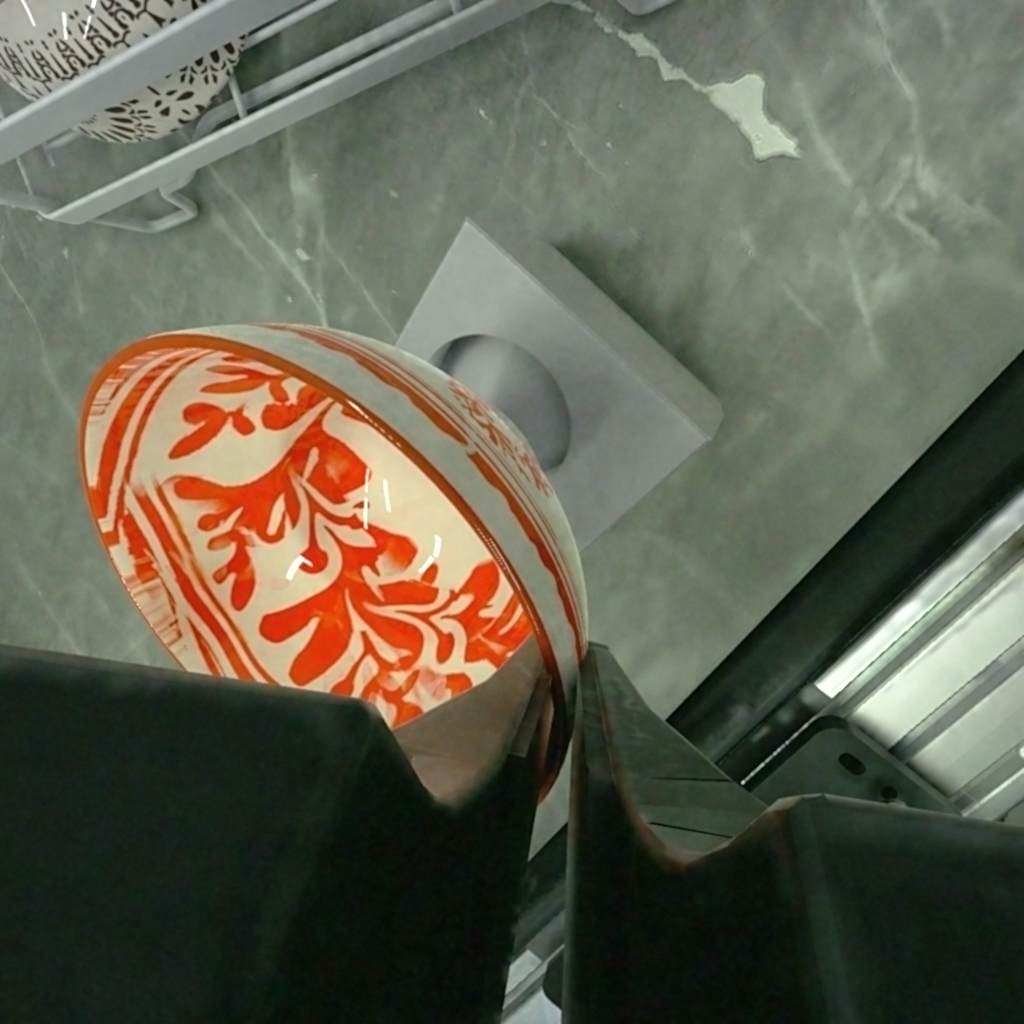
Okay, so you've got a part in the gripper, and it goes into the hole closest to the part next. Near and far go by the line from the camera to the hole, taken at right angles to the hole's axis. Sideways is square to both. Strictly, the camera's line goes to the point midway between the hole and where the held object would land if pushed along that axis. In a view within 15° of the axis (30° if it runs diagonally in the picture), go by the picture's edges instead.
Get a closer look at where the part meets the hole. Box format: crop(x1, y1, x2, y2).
crop(170, 210, 720, 760)
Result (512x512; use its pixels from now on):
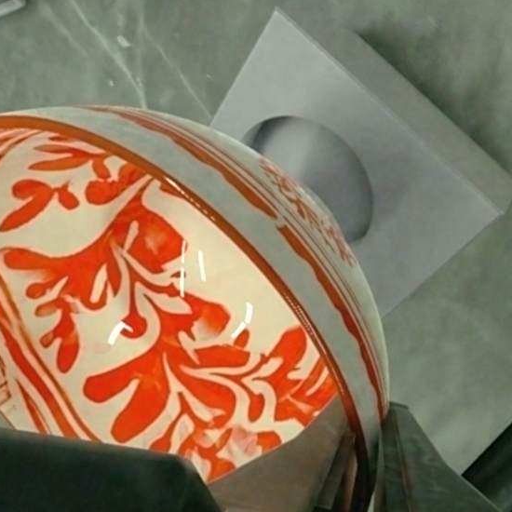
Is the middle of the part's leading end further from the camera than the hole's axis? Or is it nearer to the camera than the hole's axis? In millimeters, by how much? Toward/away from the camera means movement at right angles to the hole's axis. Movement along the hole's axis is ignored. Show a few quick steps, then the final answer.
Leading end at (273, 244), hole at (299, 193)
Gap along the axis ≈ 41.8 mm
Pushed straight in, it lands at (334, 186)
Its miss has a component of 30.6 px nearer to the camera
Scale that way ≈ 2.45 px/mm
Offset = 30.6 / 2.45 = 12.5 mm
Final answer: 12.5 mm nearer
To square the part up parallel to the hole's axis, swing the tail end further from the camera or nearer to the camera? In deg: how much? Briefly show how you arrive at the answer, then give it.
Leading end at (273, 244)
50 mm back along its center line: (158, 347)
If it were straight, that would be at (166, 347)
The difference has a component of 6.1 px further from the camera
At about 2.69 px/mm, that's 6.1 / 2.69 = 2.3 mm
Its tail end leans asin(2.3 / 50) = 3° that way, so its leading end points nearer to the camera
Final answer: 3° nearer
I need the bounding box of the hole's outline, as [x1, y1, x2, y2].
[231, 115, 372, 262]
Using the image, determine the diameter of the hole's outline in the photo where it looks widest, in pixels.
159
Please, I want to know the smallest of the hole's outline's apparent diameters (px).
127
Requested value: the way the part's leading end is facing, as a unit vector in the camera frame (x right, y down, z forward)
[0.47, -0.51, 0.73]
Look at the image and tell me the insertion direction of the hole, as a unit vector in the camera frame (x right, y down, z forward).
[0.43, -0.50, 0.76]
